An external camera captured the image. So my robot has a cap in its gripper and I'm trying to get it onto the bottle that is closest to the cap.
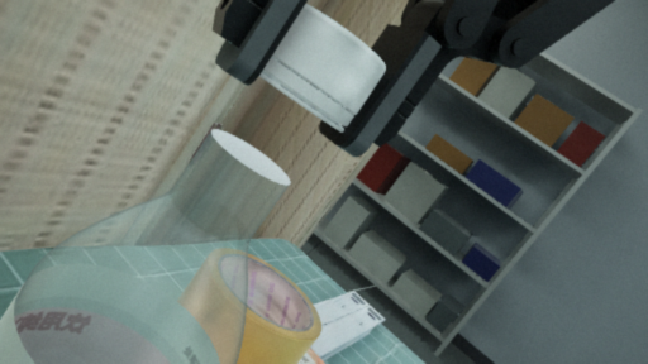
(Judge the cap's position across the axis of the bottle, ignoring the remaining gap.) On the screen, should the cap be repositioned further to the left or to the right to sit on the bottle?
It should be repositioned further to the left.

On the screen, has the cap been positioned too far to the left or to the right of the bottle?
It has been positioned too far to the right.

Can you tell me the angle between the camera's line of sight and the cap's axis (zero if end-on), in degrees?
89

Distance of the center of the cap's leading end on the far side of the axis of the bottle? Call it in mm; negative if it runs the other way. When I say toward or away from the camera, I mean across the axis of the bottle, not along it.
-1.4

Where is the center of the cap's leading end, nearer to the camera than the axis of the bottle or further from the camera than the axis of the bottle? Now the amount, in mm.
1.4 mm nearer

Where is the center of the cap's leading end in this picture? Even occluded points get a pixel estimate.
(295, 100)

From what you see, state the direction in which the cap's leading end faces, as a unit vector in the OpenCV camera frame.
[-0.57, 0.81, 0.12]

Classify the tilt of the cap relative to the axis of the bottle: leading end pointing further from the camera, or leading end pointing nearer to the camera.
Nearer

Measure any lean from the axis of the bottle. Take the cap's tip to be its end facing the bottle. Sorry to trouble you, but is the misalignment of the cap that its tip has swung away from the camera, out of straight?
No

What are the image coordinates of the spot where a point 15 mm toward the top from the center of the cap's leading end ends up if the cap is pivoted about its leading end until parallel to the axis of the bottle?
(328, 53)

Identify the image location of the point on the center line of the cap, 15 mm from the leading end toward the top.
(327, 53)

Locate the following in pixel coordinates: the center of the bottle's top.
(251, 156)

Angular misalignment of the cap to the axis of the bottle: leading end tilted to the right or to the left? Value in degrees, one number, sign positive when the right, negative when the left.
1

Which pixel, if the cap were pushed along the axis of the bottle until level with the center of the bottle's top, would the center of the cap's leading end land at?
(254, 159)

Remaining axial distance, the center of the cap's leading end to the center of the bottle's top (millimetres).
19.9 mm

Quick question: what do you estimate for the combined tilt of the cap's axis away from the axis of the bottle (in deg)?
3
